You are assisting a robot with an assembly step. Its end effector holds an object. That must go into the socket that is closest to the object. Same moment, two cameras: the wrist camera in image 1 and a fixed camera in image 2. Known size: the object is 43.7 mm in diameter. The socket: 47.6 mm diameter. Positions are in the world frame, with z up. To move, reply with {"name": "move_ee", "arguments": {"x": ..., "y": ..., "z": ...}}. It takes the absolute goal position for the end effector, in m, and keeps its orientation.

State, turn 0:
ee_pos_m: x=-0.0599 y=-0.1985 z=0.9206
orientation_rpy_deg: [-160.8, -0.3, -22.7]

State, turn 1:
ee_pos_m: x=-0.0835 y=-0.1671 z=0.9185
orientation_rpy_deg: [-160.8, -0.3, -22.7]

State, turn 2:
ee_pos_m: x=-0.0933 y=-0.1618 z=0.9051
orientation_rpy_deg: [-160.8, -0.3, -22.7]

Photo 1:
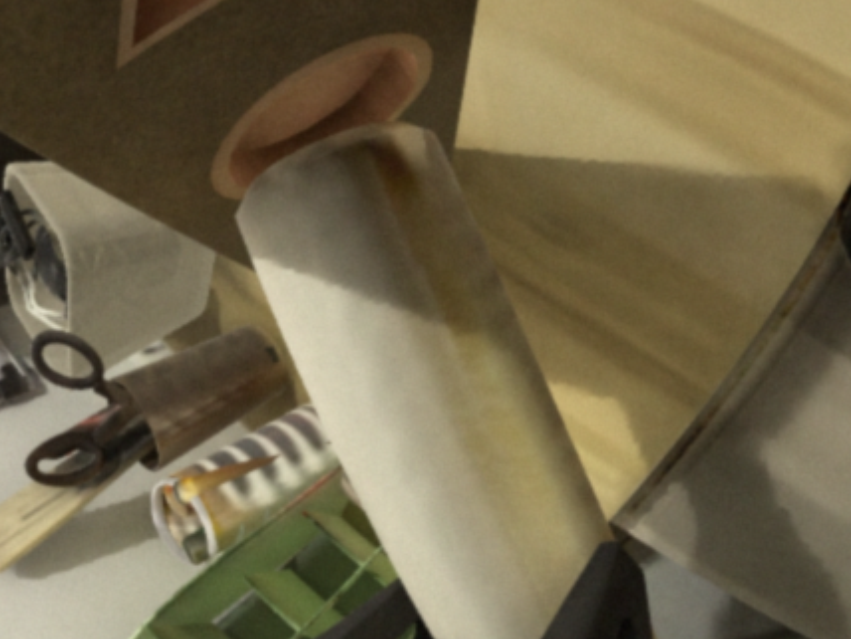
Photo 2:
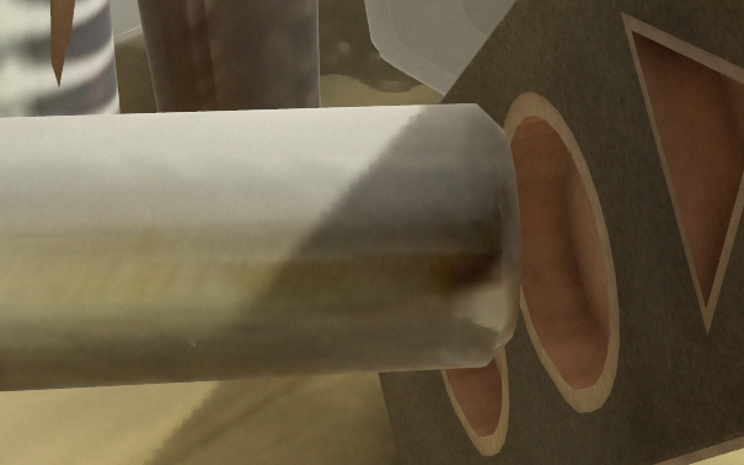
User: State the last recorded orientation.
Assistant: [-160.8, -0.3, -22.7]

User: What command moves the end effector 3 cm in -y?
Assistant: {"name": "move_ee", "arguments": {"x": -0.0933, "y": -0.1918, "z": 0.9051}}
